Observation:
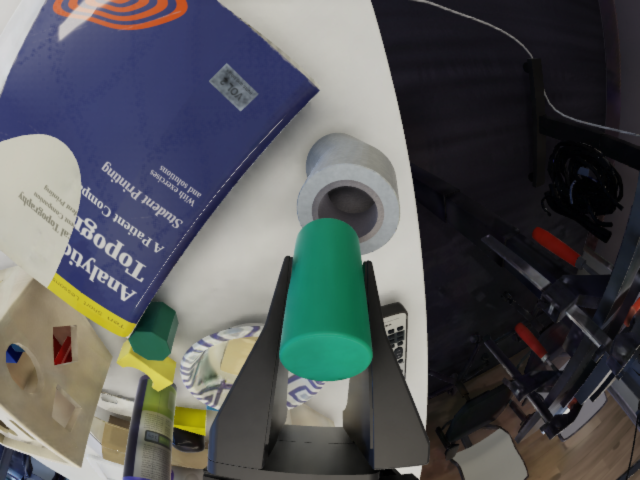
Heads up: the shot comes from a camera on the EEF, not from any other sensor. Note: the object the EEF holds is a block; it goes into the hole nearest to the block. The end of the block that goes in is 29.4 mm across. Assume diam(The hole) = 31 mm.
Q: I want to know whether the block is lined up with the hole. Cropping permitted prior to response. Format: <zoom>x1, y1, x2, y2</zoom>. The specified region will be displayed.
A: <zoom>190, 120, 480, 410</zoom>
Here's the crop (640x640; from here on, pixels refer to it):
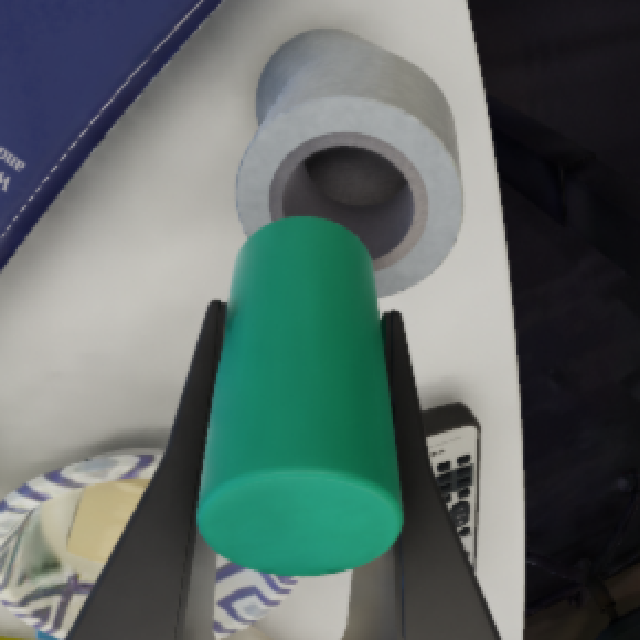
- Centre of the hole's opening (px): (347, 207)
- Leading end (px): (303, 274)
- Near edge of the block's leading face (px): (317, 214)
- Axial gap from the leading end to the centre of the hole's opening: 22 mm
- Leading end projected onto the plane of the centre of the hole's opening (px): (318, 221)
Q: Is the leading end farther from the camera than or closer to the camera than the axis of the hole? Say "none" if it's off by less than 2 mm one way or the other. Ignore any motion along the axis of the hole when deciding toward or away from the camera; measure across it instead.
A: Farther
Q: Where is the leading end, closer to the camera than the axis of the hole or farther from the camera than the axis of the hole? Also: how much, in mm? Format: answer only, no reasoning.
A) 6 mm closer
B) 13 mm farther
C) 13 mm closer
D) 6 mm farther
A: D
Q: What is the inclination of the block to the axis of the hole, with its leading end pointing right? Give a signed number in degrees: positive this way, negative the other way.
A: -9.3
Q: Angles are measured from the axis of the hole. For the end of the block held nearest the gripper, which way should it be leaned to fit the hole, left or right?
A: left
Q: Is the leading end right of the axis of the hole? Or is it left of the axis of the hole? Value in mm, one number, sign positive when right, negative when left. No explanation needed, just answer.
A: -6
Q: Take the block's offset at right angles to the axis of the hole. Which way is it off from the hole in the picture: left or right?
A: Left
